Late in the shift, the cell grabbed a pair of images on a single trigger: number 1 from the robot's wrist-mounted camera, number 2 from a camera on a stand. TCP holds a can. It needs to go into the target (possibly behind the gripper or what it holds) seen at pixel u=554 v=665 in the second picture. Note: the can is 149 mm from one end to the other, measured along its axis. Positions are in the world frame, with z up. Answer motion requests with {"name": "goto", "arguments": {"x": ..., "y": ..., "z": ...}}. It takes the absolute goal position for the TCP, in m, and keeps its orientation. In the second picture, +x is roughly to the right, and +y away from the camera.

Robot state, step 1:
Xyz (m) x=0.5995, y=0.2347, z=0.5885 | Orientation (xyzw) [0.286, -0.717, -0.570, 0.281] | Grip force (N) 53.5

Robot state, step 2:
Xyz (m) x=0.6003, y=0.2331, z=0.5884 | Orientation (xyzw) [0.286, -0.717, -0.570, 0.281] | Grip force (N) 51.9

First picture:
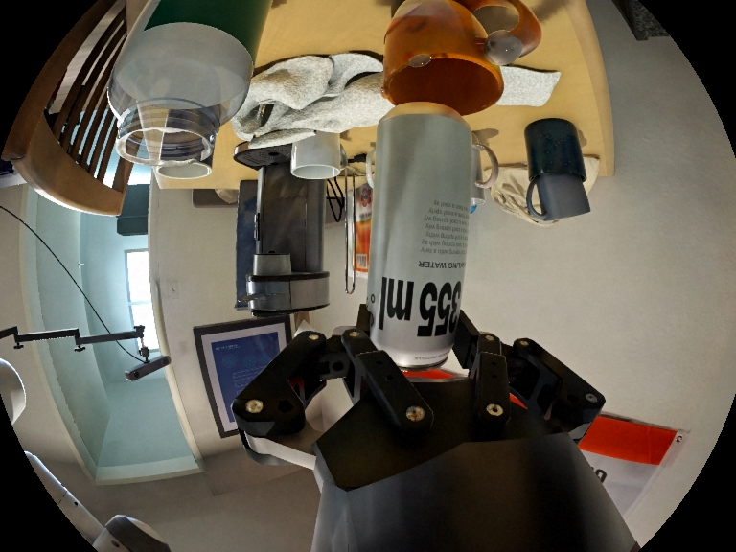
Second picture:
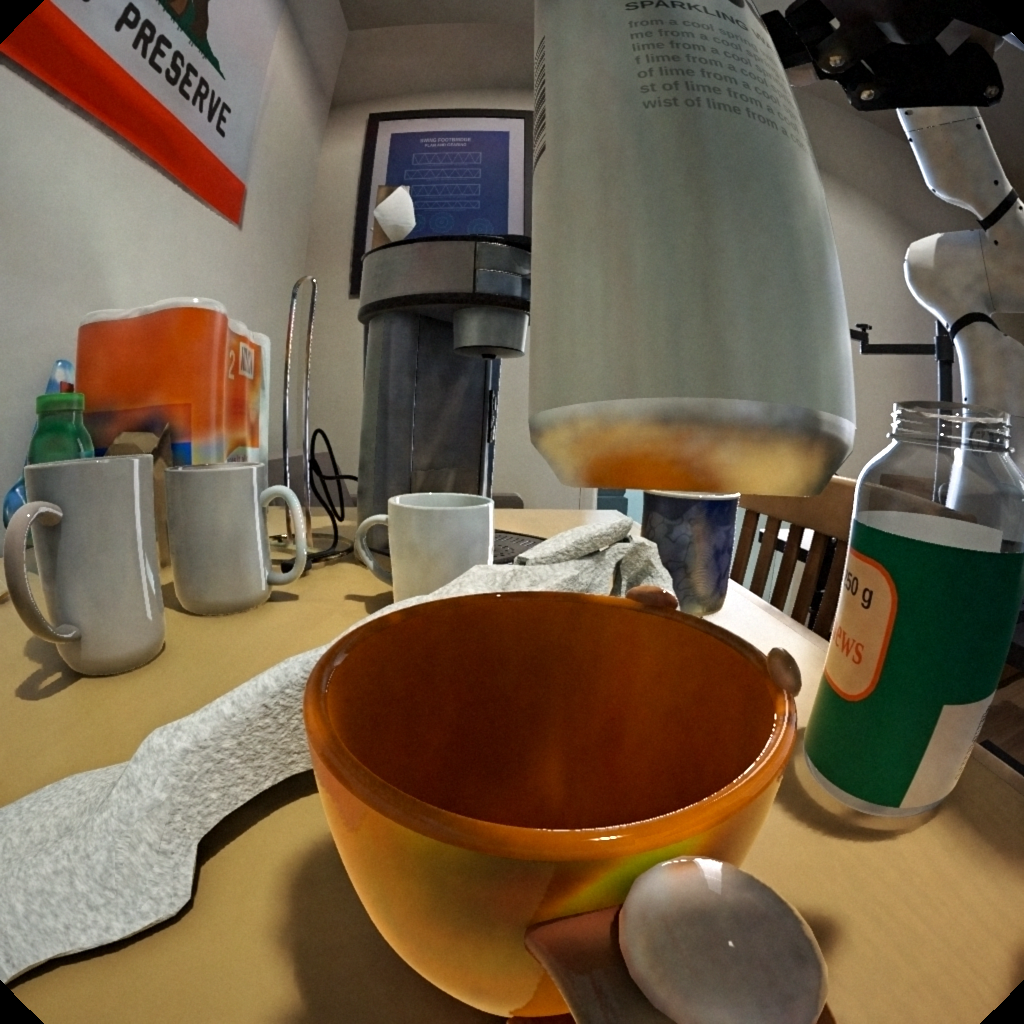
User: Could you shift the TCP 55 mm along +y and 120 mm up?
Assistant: {"name": "goto", "arguments": {"x": 0.6003, "y": 0.2881, "z": 0.7084}}

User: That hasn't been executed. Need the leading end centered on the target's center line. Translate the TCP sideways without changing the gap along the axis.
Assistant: {"name": "goto", "arguments": {"x": 0.5775, "y": 0.2277, "z": 0.5884}}
